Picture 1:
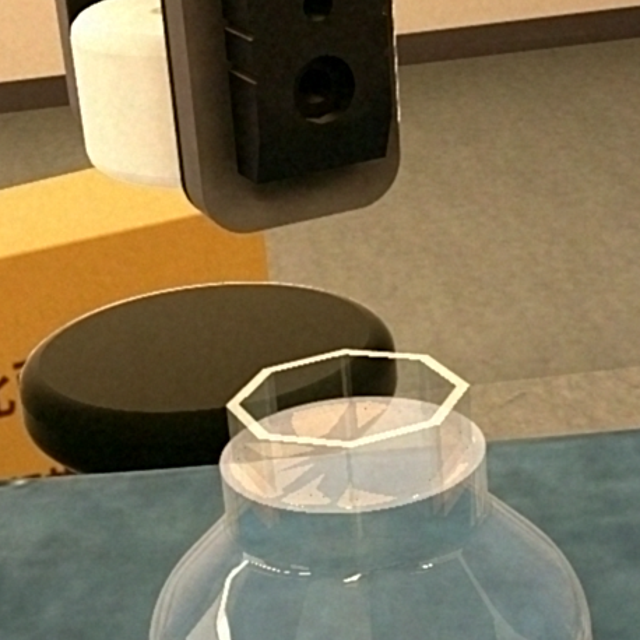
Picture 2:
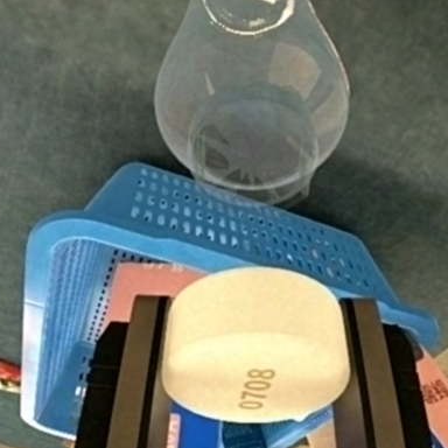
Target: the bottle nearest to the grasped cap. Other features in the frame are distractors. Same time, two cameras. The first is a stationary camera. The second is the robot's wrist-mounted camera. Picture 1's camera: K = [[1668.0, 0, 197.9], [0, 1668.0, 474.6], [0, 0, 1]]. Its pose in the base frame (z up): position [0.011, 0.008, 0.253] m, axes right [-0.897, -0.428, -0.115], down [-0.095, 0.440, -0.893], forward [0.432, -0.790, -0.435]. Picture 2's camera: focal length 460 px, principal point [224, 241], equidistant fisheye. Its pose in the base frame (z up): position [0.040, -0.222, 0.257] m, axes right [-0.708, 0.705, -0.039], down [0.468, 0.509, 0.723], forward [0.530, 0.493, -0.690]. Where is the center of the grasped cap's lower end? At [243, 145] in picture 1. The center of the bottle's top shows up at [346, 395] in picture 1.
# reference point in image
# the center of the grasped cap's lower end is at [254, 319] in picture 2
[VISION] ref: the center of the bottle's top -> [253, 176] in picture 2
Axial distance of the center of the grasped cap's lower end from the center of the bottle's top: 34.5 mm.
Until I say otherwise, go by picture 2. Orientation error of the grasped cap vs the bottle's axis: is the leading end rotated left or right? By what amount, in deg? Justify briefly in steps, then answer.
Leading end at [254, 319]
10 mm back along its center line: [255, 361]
If it were straight, that would be at [254, 361]
The difference has a component of 0.6 px right
At about 5.1 px/mm, that's 0.6 / 5.1 = 0.1 mm
Its back end leans asin(0.1 / 10) = 1° that way, so its leading end points left
Answer: Left, 1 deg

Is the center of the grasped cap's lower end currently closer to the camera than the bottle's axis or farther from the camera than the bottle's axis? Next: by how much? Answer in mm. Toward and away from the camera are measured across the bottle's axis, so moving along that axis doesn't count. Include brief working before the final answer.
Picture 2: leading end at [254, 319], bottle at [253, 176]
Picture 1: leading end at [243, 145], bottle at [346, 395]
Let g be the gap along the axis, d the offset away from picture 2's camera, and s the offset to the right in picture 2
s ≈ 0.1 mm
In picture 2 it looks 29.5 mm out along the axis: 0.62 g + 0.79 d = 29.5
In picture 1 it looks 29.7 mm out along the axis: 0.92 g - 0.17 d - 0.36 s = 29.7
Solving: g = 34.3 mm, d = 10.5 mm
Answer: Farther, 10.5 mm
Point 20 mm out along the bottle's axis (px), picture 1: [334, 244]
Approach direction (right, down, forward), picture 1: [0.12, 0.89, 0.44]
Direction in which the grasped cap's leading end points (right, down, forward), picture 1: [0.11, 0.89, 0.44]
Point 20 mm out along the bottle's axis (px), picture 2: [253, 234]
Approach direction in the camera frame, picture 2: [0.04, -0.72, 0.69]
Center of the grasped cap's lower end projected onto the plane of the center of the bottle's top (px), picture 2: [254, 208]
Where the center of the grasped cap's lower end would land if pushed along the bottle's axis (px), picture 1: [272, 416]
